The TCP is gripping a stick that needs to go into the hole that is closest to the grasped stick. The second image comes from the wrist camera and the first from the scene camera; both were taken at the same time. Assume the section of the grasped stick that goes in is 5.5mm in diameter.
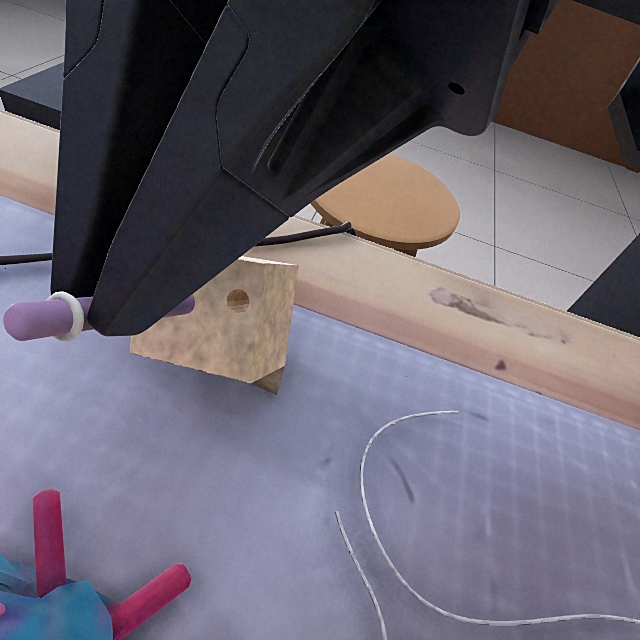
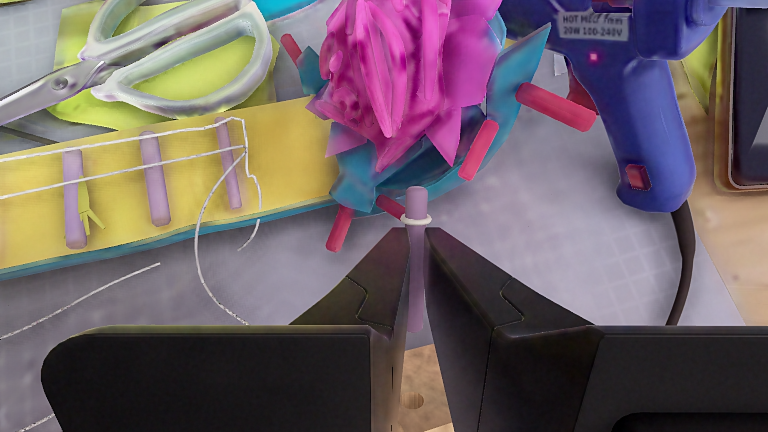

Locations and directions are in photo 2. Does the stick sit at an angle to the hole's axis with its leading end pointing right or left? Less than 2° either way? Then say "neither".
neither

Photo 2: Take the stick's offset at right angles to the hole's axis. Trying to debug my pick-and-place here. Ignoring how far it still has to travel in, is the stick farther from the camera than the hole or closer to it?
Closer

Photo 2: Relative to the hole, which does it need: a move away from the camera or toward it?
away

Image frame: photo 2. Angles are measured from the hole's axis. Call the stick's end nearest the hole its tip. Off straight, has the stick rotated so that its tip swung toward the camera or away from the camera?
Toward the camera

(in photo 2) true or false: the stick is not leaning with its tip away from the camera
true
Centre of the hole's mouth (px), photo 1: (237, 301)
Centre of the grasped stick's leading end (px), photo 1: (186, 301)
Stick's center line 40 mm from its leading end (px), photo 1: (13, 322)
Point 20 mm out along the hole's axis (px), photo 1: (198, 306)
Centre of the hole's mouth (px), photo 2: (412, 400)
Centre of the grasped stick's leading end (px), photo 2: (412, 329)
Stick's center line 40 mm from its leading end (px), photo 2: (416, 188)
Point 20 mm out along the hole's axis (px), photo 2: (412, 344)
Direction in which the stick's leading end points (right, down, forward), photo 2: [0.00, 0.96, 0.29]
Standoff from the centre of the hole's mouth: 26.2 mm
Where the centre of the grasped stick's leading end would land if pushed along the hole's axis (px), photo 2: (412, 404)
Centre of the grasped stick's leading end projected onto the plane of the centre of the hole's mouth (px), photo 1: (240, 296)
